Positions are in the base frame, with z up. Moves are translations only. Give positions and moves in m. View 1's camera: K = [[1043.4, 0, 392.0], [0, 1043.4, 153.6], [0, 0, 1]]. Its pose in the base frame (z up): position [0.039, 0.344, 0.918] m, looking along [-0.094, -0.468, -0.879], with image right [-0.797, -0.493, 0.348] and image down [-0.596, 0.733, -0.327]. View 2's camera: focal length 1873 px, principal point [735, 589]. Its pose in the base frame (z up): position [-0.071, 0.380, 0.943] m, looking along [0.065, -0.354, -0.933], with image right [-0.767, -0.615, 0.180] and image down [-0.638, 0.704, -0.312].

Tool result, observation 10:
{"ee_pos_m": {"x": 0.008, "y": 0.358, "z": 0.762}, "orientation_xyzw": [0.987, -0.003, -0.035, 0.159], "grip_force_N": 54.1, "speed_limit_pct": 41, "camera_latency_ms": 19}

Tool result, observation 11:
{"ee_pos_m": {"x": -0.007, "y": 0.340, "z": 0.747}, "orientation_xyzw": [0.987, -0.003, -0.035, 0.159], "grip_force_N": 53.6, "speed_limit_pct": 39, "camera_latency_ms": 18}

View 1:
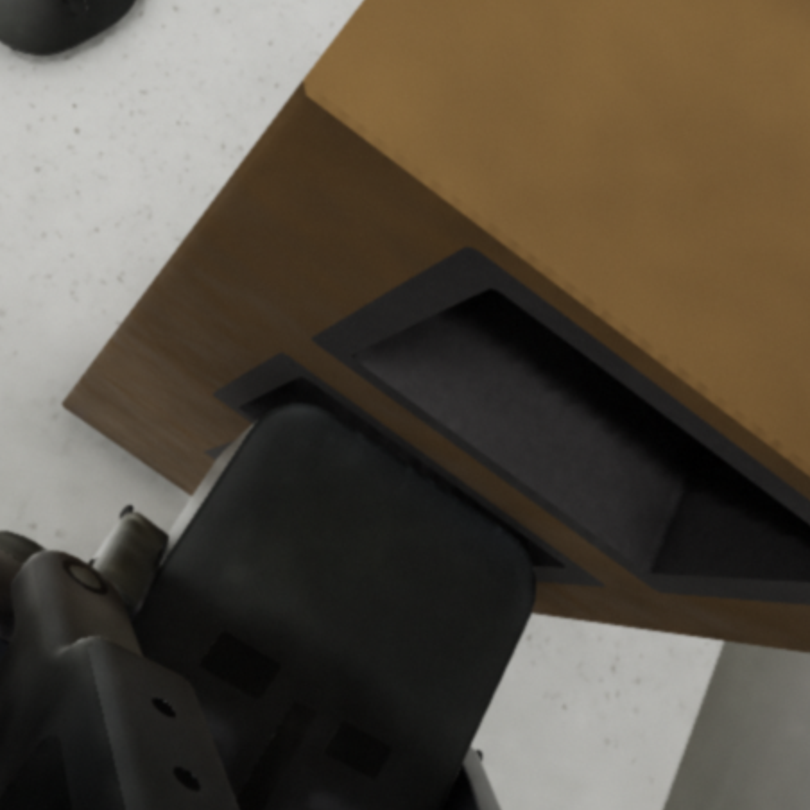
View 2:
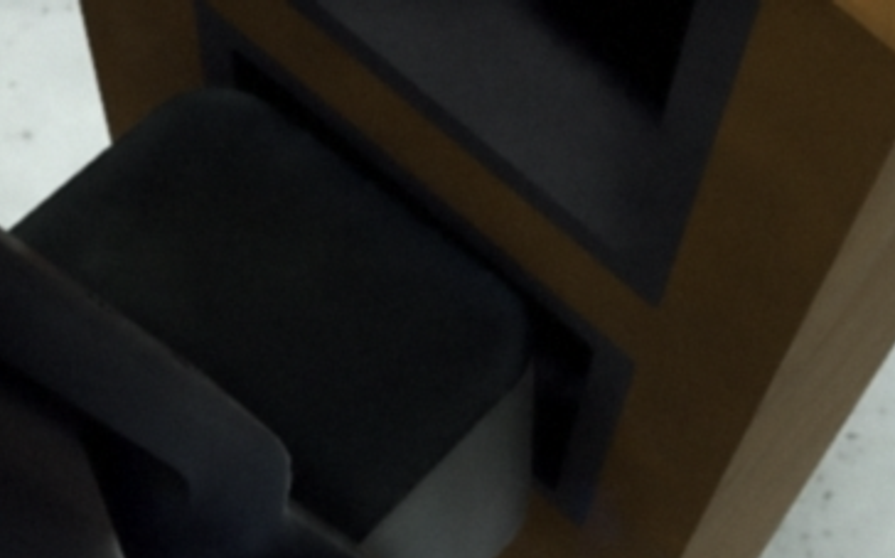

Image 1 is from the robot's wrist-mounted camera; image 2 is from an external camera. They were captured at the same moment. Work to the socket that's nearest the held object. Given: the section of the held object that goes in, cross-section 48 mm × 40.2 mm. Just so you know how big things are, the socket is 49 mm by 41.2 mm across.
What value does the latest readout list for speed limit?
39%
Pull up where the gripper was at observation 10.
{"x": 0.008, "y": 0.358, "z": 0.762}
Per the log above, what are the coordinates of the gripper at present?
{"x": -0.007, "y": 0.340, "z": 0.747}
